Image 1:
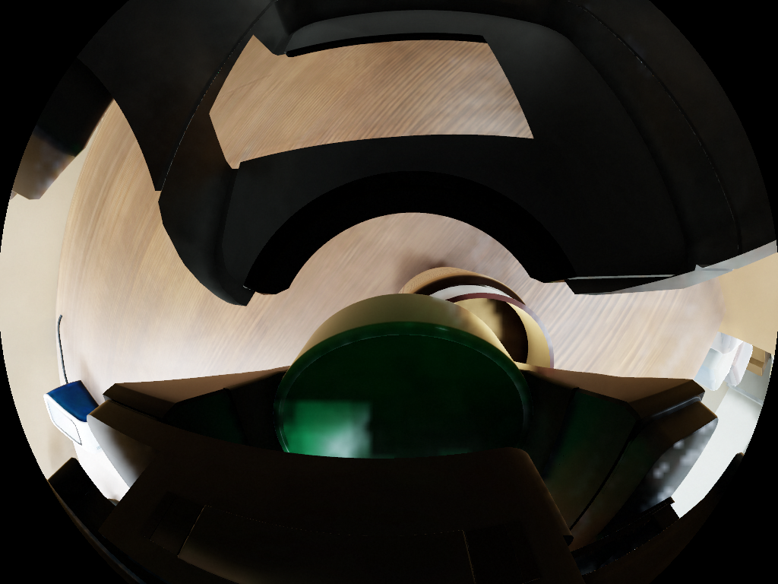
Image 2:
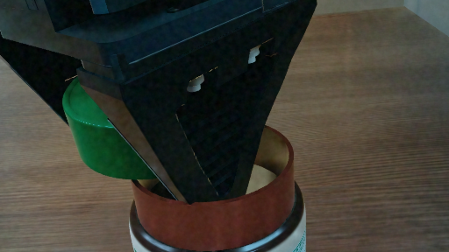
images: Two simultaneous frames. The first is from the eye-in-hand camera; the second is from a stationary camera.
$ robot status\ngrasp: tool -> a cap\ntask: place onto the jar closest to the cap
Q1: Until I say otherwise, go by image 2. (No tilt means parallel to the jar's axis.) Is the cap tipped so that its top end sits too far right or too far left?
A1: left
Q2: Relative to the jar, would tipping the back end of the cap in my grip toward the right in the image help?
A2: Yes
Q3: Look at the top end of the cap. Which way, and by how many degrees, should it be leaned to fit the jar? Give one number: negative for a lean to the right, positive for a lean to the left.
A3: -4°
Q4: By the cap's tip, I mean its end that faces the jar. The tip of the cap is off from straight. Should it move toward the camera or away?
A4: toward
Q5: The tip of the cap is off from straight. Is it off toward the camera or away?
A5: away
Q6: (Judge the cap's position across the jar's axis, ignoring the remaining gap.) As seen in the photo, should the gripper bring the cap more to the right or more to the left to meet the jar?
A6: It should bring it more to the right.
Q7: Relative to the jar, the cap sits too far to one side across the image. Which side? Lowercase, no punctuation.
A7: left
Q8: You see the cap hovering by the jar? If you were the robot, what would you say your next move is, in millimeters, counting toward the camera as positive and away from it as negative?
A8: +17.9 mm
